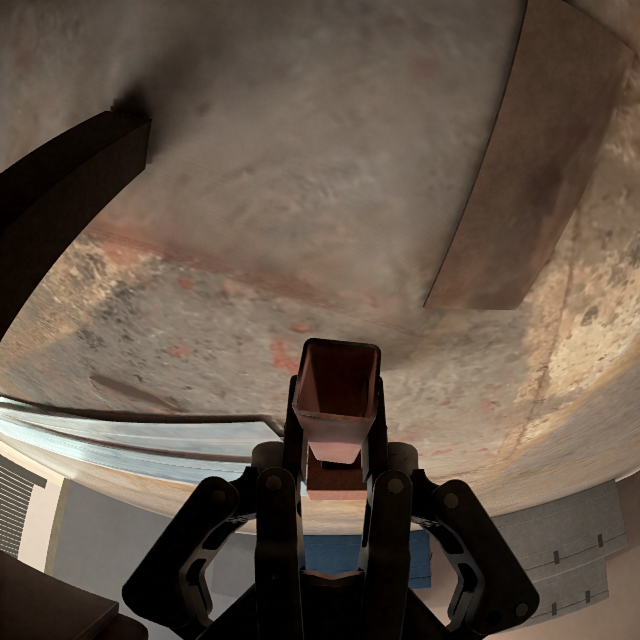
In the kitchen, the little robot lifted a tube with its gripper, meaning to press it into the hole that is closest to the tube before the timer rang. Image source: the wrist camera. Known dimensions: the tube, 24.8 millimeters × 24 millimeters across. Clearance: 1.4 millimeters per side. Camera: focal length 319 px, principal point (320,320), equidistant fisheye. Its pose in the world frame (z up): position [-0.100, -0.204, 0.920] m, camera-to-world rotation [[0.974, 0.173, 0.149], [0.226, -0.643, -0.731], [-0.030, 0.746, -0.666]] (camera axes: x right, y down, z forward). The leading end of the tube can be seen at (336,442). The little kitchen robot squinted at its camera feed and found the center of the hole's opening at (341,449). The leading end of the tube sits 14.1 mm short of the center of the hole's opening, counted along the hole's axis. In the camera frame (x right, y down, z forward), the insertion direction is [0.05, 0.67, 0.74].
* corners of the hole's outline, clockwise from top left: (321,429), (362,429), (363,469), (320,469)
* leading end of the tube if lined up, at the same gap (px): (342,442)
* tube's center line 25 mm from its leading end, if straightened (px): (336,426)
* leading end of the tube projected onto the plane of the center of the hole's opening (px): (336,449)
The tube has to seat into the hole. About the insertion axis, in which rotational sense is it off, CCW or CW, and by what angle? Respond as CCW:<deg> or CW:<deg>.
CW:7
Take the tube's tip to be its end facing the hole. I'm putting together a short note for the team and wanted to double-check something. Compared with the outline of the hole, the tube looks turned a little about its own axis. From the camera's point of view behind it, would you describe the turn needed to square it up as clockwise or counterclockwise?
Counterclockwise
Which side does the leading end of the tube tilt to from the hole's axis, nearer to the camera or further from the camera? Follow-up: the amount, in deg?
10 deg further
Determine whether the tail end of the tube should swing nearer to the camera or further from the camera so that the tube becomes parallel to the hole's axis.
further
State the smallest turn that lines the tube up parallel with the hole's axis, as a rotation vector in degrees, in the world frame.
[-9, -3, 1]
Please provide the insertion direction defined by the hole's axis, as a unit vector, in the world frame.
[0.27, -0.96, 0.00]
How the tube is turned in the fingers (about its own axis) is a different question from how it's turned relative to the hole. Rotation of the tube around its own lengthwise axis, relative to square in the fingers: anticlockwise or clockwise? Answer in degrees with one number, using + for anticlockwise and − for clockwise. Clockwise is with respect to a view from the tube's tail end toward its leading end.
-6
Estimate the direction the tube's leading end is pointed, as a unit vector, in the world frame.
[0.26, -0.95, -0.17]
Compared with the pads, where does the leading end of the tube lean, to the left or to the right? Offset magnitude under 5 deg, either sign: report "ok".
ok
